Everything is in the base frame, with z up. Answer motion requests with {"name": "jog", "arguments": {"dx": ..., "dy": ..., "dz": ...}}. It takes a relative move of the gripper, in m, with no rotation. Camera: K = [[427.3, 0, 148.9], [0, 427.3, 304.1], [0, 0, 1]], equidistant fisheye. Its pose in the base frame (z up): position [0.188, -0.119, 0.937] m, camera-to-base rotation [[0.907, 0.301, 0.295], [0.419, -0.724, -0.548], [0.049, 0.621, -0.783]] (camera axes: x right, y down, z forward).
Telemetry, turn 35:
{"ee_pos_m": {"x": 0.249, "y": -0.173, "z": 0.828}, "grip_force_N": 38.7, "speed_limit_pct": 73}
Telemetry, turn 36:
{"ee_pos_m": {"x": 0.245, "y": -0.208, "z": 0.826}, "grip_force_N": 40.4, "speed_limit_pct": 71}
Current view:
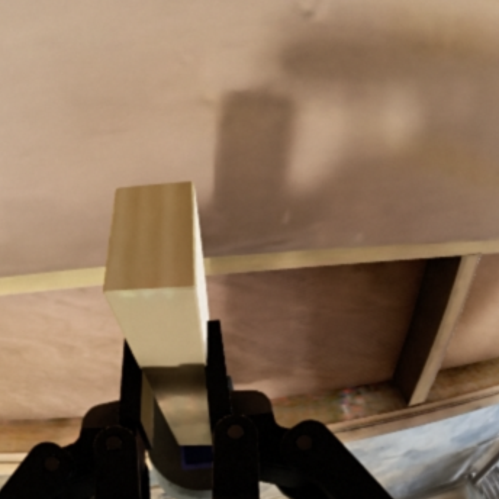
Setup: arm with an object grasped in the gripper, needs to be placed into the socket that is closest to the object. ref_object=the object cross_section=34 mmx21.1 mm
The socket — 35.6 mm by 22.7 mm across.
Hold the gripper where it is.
{"name": "jog", "arguments": {"dx": 0.000, "dy": 0.000, "dz": 0.000}}
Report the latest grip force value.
40.4 N
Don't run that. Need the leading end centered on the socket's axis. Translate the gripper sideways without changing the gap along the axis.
{"name": "jog", "arguments": {"dx": 0.003, "dy": 0.000, "dz": 0.006}}
